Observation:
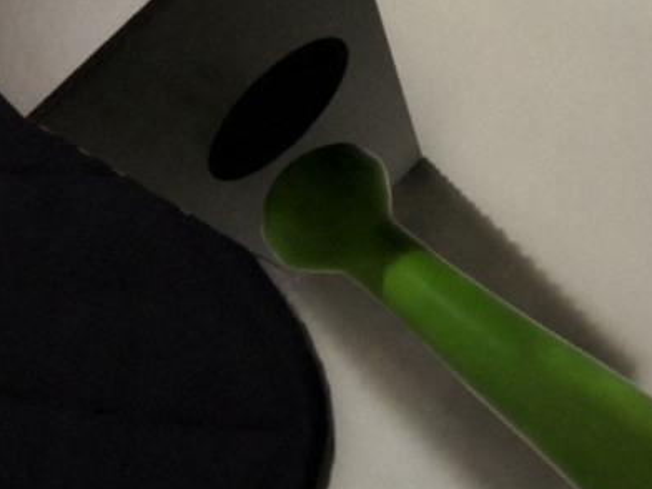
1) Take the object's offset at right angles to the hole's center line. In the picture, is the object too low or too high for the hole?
It's too low in the picture.
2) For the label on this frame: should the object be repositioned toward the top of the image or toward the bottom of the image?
Top
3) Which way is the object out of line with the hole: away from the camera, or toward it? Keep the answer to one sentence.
It is out of line away from the camera.
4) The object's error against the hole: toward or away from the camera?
Away
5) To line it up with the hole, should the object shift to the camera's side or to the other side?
the camera's side
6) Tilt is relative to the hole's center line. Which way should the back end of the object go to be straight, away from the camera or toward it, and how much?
Toward the camera, 3 degrees.
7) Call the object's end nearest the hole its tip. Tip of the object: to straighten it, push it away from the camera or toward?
Away
